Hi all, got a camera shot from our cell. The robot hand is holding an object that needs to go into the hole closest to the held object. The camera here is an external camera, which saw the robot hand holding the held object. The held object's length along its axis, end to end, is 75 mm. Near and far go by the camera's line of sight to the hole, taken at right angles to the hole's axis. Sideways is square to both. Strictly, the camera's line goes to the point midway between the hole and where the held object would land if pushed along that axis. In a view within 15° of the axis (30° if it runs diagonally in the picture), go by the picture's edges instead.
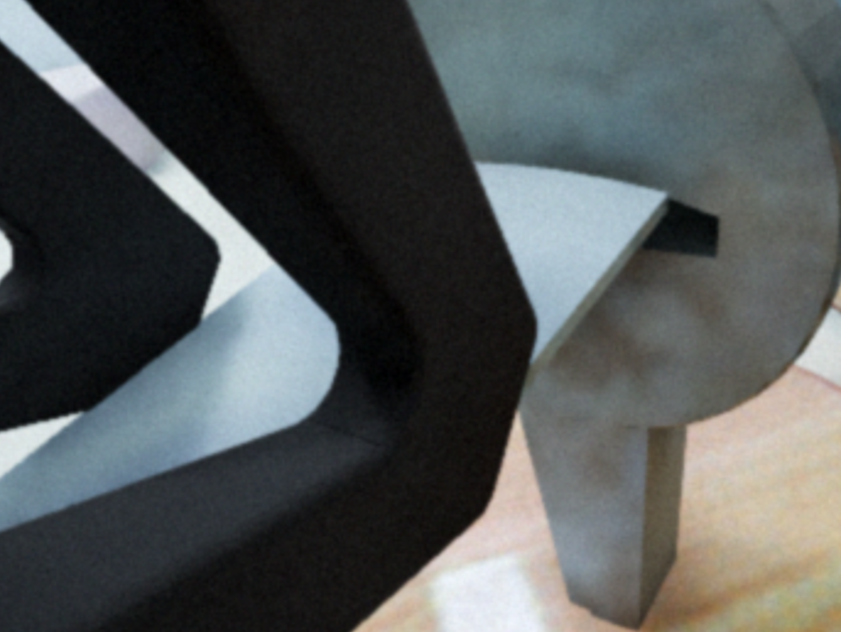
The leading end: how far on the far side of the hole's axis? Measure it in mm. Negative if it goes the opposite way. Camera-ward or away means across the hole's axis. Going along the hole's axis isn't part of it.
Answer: 0.1

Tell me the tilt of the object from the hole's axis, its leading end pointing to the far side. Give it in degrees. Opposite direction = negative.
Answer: -5.8

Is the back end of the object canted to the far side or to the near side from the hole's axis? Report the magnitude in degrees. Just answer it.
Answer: 5.8 deg to the far side

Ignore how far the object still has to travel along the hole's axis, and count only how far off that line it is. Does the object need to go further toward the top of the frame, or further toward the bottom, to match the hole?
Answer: Further toward the bottom

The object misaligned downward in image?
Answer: No

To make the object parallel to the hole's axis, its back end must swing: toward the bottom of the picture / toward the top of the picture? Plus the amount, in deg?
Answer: 6.4 deg up

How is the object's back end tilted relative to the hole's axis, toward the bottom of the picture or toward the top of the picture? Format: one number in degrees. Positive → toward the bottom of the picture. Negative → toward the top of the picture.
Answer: 6.4

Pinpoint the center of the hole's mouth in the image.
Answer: (549, 204)

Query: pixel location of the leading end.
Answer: (520, 179)

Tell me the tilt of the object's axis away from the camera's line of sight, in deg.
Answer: 45.6

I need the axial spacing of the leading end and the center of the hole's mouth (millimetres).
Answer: 1.5

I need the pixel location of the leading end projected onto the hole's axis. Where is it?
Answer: (542, 209)

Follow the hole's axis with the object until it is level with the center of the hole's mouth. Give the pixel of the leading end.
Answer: (527, 174)
